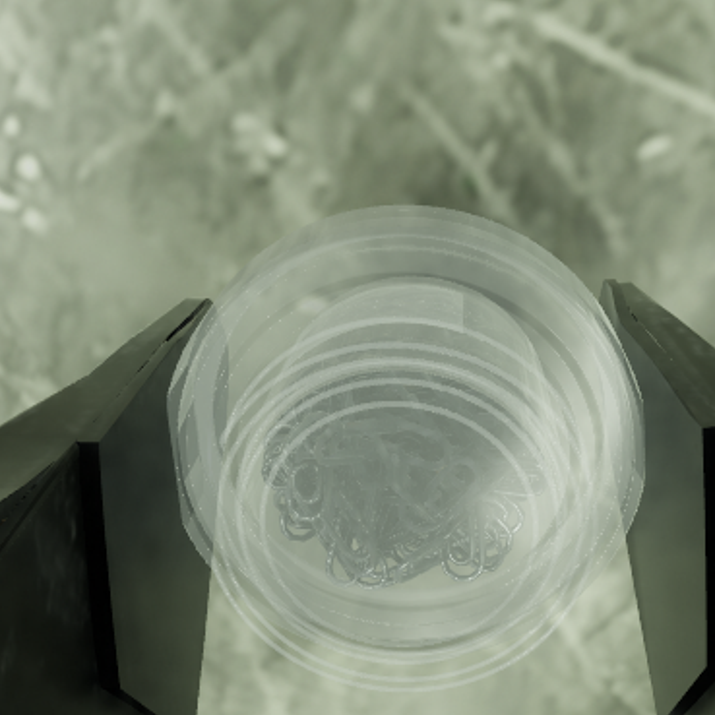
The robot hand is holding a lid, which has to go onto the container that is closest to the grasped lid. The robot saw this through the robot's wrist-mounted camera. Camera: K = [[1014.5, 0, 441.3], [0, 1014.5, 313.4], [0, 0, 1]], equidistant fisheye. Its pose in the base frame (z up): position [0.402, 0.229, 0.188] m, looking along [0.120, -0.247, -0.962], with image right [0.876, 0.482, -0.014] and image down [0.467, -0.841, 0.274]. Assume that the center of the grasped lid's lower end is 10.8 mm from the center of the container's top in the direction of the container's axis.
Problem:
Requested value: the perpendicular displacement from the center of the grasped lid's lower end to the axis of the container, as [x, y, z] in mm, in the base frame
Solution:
[8.7, -20.1, 0.0]
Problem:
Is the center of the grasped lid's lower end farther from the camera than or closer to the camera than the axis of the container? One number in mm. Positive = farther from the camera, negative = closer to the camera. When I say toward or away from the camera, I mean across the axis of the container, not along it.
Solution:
-21.8
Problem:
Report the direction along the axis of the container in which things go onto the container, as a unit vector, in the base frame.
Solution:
[0.00, 0.00, -1.00]
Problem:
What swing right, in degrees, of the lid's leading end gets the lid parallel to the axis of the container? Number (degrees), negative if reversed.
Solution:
1
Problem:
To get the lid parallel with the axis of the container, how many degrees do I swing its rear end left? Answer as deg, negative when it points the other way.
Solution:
1
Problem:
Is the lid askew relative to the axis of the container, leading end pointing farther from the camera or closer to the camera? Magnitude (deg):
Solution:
3° closer
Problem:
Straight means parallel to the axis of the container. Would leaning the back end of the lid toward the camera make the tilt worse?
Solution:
No
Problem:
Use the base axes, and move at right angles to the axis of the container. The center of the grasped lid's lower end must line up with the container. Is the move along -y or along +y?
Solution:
-y
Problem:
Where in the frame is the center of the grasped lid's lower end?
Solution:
(406, 426)
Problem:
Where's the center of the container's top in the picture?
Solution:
(397, 534)
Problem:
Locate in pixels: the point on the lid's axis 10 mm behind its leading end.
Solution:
(403, 461)
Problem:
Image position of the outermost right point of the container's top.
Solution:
(561, 551)
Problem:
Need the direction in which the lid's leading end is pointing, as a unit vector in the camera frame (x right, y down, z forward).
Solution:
[0.00, -0.33, 0.94]
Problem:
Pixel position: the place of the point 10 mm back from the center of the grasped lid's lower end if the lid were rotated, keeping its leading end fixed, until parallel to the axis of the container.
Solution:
(402, 457)
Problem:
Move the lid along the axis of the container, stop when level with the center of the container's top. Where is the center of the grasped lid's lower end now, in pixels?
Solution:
(410, 397)
